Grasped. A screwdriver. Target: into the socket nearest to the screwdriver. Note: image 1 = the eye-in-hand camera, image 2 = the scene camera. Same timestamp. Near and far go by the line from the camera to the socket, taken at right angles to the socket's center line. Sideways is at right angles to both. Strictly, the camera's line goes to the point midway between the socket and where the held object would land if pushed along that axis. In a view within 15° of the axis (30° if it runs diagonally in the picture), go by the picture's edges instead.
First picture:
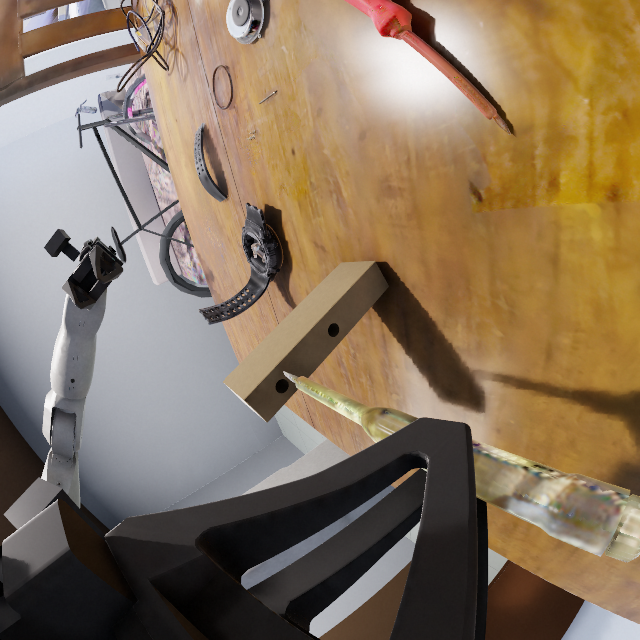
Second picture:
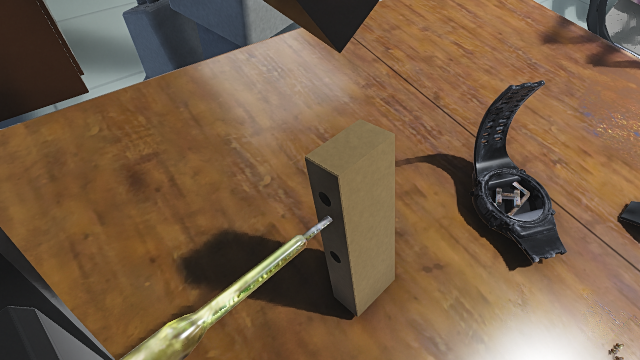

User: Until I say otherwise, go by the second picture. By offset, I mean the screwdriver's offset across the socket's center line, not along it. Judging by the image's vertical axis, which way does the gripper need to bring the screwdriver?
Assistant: Up

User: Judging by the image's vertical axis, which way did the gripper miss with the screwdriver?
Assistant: Down
